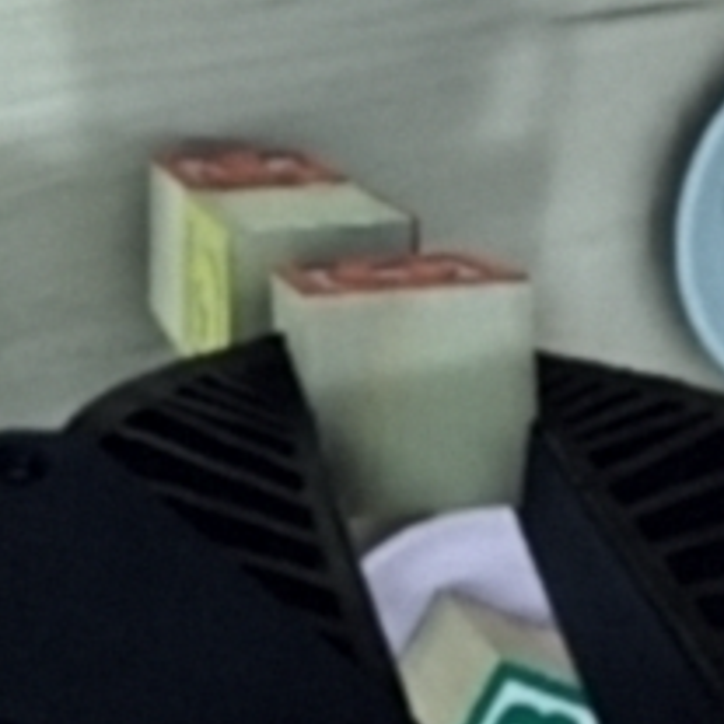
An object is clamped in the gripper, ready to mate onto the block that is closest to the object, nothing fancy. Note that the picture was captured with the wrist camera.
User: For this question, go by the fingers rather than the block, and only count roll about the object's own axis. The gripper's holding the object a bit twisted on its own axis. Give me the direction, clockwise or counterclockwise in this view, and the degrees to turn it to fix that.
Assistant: Clockwise, 6°
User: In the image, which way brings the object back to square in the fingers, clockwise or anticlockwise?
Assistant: clockwise
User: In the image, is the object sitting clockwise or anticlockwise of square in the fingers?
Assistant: anticlockwise
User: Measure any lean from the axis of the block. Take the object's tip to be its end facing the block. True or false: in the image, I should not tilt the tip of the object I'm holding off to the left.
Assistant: False
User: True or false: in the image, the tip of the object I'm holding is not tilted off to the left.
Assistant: True
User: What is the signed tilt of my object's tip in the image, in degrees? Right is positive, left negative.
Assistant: 7°
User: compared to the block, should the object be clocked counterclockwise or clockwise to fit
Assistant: clockwise
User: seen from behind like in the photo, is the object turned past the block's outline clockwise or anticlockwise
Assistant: anticlockwise
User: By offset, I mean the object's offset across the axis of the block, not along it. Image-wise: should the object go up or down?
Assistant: Up
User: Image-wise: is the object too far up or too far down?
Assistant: Too far down
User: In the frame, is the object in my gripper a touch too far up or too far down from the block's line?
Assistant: down
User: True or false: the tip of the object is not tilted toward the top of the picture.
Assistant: True
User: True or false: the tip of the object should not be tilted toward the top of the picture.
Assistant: False
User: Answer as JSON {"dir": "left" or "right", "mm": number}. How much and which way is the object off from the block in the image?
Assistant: {"dir": "right", "mm": 6}
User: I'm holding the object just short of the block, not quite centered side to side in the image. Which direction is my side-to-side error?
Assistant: Rightward.
